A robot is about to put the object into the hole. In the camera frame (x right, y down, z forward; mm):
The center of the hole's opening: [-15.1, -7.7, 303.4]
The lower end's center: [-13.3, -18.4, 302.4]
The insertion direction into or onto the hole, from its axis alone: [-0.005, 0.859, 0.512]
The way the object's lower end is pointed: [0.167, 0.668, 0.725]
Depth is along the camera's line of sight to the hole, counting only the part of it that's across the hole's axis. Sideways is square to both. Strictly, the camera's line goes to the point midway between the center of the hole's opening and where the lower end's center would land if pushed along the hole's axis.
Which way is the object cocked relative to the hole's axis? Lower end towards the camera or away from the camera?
Away
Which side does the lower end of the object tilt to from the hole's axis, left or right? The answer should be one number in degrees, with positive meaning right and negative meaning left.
11
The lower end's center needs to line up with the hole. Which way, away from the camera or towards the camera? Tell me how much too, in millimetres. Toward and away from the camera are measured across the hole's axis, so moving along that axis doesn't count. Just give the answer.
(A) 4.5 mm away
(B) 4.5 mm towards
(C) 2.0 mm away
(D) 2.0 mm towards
B
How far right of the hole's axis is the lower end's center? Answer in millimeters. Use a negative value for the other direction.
2.0
